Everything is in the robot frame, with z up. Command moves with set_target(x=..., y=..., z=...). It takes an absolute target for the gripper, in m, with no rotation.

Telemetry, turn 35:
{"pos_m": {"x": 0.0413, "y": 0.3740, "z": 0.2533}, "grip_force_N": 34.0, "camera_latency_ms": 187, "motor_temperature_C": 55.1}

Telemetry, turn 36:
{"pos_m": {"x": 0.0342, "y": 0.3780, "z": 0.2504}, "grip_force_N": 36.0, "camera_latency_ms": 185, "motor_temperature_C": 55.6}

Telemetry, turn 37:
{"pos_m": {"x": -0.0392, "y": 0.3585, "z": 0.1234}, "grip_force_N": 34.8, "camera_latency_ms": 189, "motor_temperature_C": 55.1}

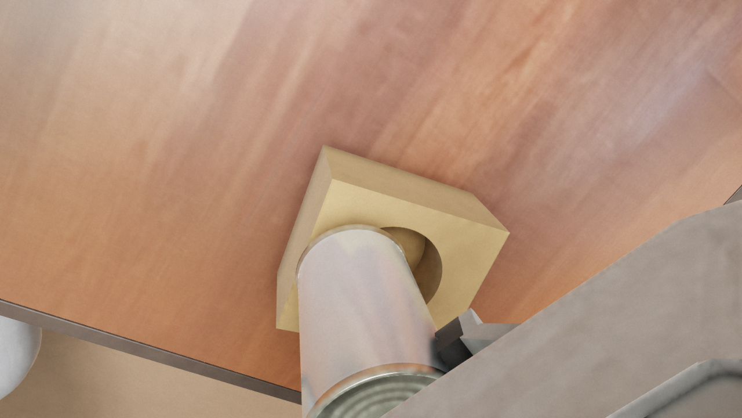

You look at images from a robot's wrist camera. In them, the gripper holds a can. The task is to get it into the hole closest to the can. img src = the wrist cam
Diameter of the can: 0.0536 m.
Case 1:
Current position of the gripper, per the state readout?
{"x": -0.0392, "y": 0.3585, "z": 0.1234}
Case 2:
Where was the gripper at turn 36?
{"x": 0.0342, "y": 0.3780, "z": 0.2504}
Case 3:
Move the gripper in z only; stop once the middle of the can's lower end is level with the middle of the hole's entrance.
set_target(x=-0.0392, y=0.3585, z=0.1175)
